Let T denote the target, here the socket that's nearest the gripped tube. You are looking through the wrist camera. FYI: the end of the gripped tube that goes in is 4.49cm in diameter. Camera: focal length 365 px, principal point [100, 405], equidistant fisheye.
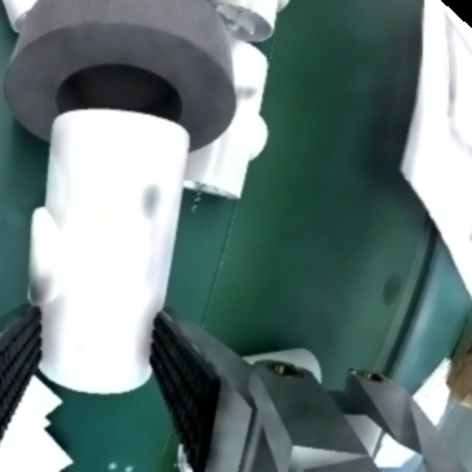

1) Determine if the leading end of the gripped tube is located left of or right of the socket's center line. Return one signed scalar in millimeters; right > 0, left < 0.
1.9

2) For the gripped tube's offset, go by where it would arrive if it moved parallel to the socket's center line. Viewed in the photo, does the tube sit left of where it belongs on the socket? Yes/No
No

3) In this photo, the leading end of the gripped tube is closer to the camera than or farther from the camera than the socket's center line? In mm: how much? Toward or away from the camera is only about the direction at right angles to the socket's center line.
Closer, 7.8 mm

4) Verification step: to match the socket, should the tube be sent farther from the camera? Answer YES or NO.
YES

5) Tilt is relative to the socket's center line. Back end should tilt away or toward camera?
toward

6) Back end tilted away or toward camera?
away
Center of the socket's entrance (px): [118, 105]
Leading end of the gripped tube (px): [122, 122]
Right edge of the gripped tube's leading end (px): [187, 132]
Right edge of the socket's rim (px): [181, 114]
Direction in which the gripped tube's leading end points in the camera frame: [0.10, -0.83, -0.55]
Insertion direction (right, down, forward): [0.10, -0.99, -0.11]
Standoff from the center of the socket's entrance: 14.5 mm
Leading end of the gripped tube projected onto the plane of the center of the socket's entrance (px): [125, 93]
